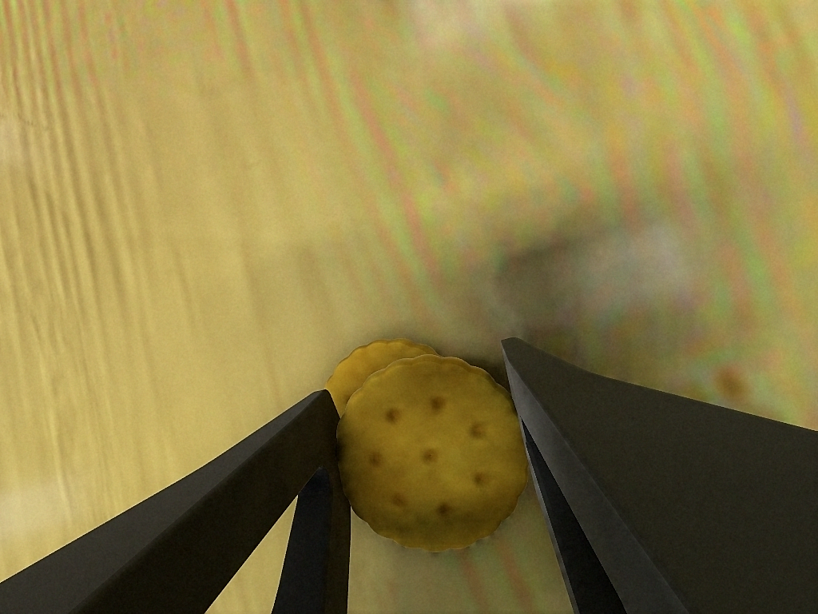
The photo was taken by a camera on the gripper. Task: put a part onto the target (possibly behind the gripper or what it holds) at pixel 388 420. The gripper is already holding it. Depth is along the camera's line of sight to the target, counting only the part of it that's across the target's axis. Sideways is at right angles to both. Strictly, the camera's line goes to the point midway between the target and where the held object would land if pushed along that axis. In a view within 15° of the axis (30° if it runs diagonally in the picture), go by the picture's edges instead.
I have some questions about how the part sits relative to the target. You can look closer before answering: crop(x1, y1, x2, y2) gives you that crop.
crop(260, 144, 730, 614)
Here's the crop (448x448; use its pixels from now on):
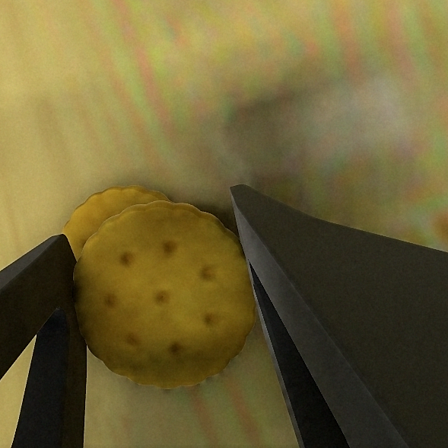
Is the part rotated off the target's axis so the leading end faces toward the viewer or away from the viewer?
Away
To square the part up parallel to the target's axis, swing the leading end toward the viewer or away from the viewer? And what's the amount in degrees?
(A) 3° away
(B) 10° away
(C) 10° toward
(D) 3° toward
C
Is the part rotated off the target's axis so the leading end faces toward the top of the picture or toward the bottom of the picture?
Up
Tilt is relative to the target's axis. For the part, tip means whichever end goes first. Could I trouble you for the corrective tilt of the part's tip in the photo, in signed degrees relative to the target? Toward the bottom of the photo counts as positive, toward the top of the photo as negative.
+11°
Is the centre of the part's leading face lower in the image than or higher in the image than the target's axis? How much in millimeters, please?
8 mm lower
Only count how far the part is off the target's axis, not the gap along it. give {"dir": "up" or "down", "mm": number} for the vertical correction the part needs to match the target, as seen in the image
{"dir": "up", "mm": 8}
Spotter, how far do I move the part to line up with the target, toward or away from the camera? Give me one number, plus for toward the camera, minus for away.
-9 mm
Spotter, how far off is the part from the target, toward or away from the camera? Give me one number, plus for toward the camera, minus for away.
+9 mm
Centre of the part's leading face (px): (164, 288)
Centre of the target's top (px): (123, 263)
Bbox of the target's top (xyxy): [55, 187, 197, 341]
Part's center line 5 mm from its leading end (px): (162, 296)
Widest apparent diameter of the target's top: 156 px
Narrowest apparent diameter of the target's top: 142 px
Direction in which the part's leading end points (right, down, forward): [0.09, -0.03, 1.00]
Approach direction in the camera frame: [0.34, 0.04, 0.94]
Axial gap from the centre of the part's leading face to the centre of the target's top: 10 mm
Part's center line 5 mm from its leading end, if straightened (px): (156, 294)
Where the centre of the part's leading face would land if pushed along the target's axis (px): (177, 279)
